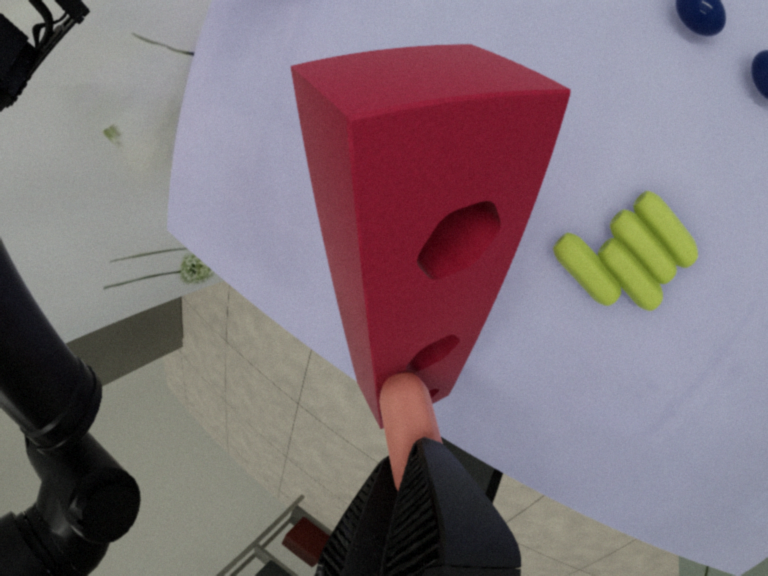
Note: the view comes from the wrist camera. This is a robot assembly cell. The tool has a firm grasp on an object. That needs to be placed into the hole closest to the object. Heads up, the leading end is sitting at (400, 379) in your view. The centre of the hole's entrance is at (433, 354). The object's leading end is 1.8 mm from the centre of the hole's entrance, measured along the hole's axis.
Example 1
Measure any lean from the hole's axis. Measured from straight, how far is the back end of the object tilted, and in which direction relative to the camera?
10.2°, toward the camera
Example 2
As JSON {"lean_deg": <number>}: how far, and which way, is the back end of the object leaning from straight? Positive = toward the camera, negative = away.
{"lean_deg": 10.2}
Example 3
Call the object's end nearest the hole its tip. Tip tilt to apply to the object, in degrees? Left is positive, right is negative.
+14.2°
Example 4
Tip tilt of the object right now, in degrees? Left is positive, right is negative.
-14.2°
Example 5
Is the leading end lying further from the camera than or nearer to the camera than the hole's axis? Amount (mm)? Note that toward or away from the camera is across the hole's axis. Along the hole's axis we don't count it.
1 mm further
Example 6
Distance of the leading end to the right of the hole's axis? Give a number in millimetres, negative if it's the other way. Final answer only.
-17
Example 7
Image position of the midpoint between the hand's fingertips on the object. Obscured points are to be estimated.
(413, 448)
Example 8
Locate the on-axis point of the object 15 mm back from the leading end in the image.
(407, 411)
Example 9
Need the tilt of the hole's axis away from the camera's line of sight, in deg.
71.9
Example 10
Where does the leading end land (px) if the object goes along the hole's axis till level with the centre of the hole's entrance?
(398, 375)
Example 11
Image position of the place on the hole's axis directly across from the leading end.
(435, 357)
